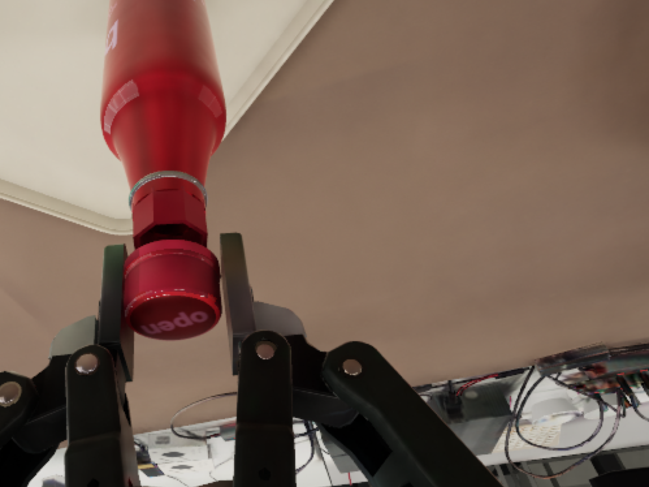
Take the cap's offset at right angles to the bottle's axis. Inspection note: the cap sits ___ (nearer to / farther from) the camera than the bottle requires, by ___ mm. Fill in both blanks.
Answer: Farther from, 3 mm
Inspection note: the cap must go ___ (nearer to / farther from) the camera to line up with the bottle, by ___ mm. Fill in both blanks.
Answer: Nearer to, 3 mm
